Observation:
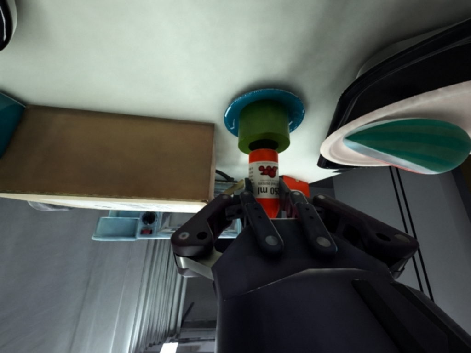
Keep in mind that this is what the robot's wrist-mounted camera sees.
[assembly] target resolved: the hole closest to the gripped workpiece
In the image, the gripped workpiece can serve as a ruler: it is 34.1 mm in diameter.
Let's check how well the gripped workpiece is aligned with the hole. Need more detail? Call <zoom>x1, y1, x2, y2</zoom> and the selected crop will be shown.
<zoom>210, 120, 320, 230</zoom>
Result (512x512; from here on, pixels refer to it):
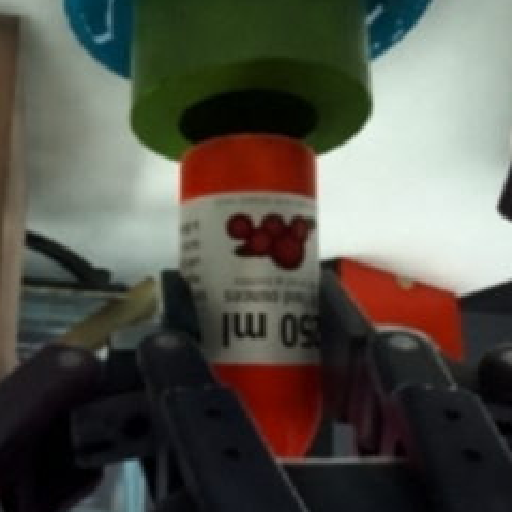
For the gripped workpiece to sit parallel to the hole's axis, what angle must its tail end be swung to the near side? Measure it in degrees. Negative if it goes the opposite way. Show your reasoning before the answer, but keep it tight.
If it were straight, the gripped workpiece would be seen about 66° from end-on
It's seen about 73° from end-on
Its tail end leans 73 - 66 = 7° to the far side, so its leading end points to the near side
Answer: 7
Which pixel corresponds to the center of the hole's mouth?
(247, 124)
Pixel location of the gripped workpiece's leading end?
(246, 151)
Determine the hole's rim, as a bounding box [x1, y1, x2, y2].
[177, 89, 318, 153]
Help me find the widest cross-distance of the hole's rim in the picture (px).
142
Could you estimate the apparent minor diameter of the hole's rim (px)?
63
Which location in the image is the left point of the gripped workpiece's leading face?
(184, 153)
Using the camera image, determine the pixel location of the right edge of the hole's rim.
(318, 120)
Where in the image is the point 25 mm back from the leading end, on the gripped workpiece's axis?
(247, 249)
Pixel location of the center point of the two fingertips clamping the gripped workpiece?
(241, 304)
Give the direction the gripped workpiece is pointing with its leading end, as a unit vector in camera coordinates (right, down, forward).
[0.02, -0.99, 0.13]
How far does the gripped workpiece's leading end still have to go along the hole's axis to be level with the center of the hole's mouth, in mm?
8.7 mm
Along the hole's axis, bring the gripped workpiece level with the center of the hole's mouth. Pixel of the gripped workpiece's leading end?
(246, 120)
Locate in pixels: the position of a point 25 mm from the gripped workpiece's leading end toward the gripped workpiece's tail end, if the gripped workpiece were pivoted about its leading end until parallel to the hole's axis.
(248, 246)
